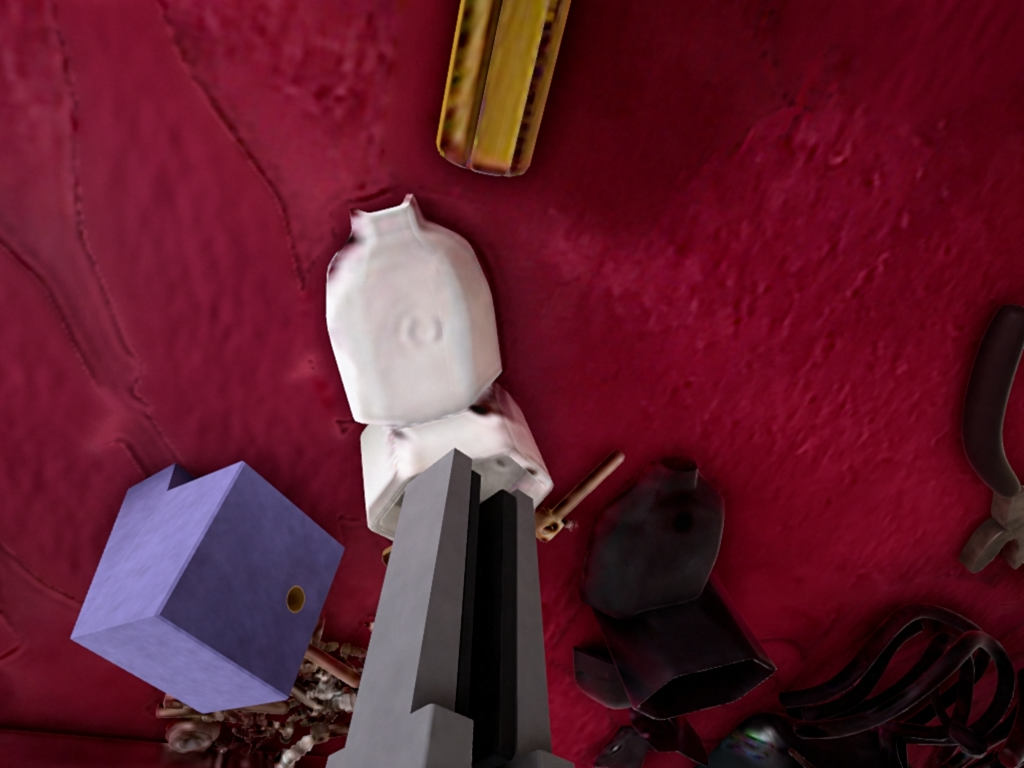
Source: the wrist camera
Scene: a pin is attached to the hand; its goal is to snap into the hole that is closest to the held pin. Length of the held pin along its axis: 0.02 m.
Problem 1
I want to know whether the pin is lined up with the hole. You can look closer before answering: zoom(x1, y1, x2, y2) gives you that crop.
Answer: zoom(240, 480, 400, 640)
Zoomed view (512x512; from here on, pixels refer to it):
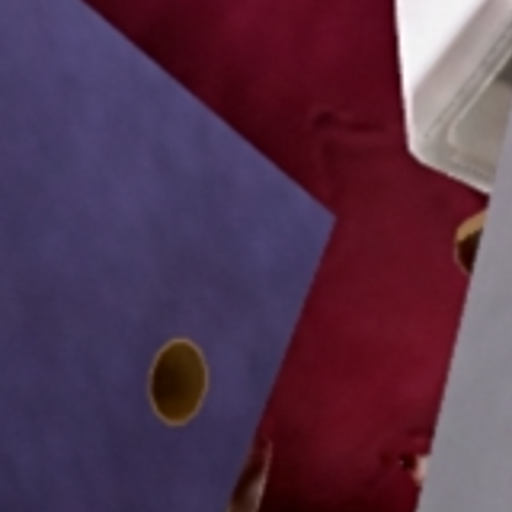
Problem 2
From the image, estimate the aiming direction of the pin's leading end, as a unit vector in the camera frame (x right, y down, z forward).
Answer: [-0.75, 0.49, 0.43]
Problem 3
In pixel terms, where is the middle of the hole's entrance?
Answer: (178, 381)
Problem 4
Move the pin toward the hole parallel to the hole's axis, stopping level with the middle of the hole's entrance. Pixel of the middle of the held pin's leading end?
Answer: (240, 316)
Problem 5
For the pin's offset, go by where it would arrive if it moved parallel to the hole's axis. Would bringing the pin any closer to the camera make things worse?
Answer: No
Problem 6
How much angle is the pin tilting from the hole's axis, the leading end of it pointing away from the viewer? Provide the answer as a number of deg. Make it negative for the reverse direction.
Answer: +3
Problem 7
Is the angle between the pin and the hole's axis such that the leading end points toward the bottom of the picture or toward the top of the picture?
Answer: Down
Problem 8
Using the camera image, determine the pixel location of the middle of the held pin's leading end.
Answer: (467, 255)
